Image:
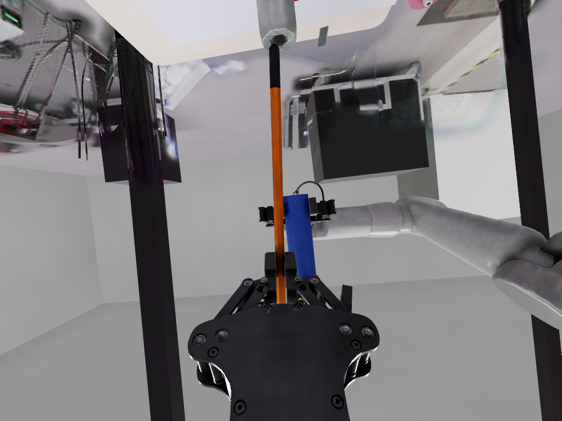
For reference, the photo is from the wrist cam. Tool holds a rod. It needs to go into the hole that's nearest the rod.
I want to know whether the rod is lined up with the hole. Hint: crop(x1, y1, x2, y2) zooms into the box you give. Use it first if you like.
crop(220, 0, 320, 100)
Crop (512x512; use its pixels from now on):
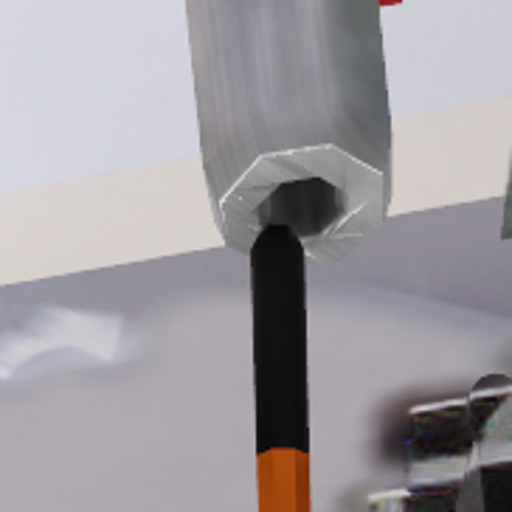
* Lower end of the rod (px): (276, 231)
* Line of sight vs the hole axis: 55°
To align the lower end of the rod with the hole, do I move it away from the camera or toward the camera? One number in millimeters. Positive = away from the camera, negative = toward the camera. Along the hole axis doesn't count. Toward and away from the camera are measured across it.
0.7
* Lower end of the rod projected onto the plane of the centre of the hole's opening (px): (274, 213)
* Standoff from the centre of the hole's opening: 2.3 mm
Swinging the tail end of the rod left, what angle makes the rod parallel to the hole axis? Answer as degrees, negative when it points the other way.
-5
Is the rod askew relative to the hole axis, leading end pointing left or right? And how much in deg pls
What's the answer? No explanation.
Right, 5°
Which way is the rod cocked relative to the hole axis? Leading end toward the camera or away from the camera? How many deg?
Toward, 6°
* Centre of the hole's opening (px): (303, 212)
